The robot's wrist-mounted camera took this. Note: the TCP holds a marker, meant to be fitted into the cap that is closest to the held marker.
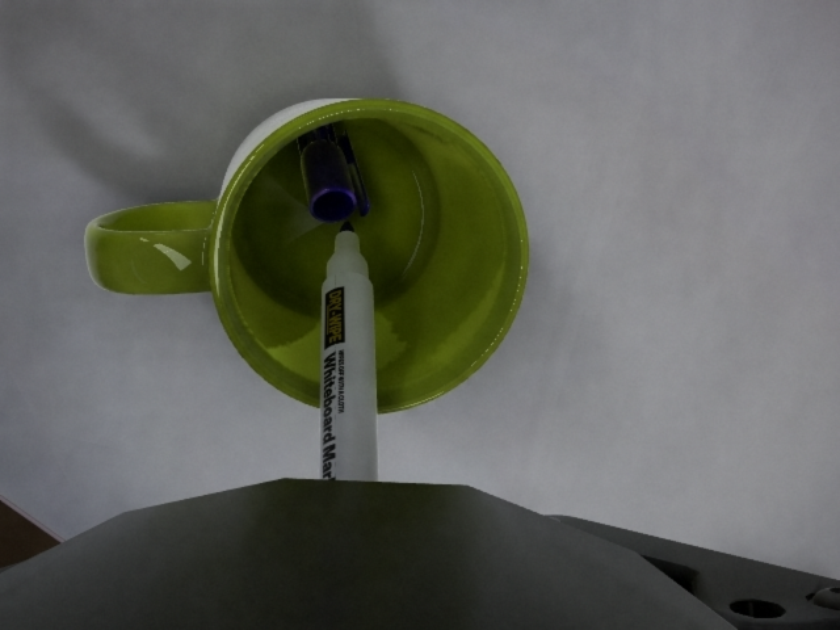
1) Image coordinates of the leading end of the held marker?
[346, 222]
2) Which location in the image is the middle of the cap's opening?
[333, 206]
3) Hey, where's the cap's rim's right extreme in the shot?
[353, 201]
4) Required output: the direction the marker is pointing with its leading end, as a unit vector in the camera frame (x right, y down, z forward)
[-0.07, -0.77, 0.64]
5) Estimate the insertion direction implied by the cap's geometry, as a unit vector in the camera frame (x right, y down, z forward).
[-0.23, -0.78, 0.59]
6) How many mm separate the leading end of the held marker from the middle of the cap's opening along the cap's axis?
7.9 mm
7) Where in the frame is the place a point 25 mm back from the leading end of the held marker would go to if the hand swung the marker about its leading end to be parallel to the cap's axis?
[361, 281]
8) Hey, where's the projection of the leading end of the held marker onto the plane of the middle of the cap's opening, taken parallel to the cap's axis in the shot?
[342, 205]
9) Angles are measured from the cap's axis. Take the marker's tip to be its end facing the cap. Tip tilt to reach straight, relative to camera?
3.7° toward the camera.
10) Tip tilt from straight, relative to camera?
3.7° away from the camera.
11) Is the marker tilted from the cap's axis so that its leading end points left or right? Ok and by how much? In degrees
8.9° right
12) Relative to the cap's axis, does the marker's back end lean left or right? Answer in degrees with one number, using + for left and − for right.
+8.9
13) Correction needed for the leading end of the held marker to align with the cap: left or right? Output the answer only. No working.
Left
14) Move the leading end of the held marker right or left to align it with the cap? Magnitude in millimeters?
3.1 mm left
